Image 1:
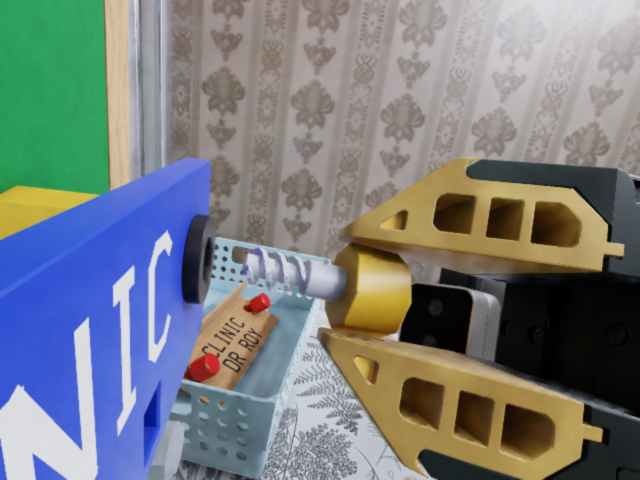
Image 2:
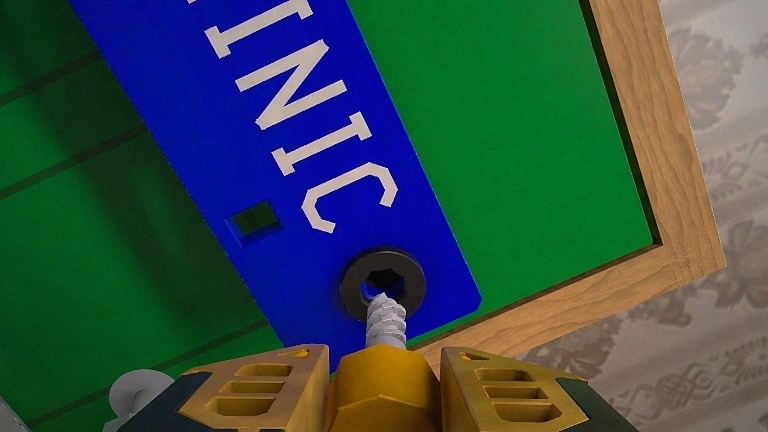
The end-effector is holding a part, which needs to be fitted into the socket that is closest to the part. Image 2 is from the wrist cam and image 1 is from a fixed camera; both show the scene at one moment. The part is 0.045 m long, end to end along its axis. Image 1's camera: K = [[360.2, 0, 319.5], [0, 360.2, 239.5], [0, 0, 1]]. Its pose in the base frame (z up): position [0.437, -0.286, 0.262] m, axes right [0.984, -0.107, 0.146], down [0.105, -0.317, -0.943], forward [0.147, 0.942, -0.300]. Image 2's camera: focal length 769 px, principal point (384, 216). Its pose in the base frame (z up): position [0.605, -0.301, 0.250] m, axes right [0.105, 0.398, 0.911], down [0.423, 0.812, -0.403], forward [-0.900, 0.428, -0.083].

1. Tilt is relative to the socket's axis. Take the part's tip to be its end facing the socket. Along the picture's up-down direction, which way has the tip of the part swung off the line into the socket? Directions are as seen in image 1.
Upward

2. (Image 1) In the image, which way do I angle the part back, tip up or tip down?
Tip down

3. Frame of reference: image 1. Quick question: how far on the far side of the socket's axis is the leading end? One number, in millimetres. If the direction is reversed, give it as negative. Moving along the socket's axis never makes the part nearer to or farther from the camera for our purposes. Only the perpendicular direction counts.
-0.9

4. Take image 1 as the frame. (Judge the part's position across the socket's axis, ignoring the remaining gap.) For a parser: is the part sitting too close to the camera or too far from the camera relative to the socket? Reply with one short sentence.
It is too close to the camera.

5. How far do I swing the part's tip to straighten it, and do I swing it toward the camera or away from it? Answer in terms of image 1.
8°, away from the camera

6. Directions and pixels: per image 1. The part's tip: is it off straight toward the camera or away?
Toward, by 8°.
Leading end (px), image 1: (244, 263)
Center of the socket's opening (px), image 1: (207, 259)
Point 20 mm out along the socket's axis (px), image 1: (282, 266)
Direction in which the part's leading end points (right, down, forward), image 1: [-0.94, -0.24, -0.26]
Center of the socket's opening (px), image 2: (383, 290)
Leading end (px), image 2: (386, 305)
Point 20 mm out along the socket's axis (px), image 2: (391, 330)
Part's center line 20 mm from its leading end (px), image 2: (385, 358)
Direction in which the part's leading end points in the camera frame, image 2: [0.02, -0.54, 0.84]
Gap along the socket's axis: 9.7 mm
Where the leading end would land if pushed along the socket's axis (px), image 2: (382, 287)
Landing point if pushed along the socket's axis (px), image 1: (207, 260)
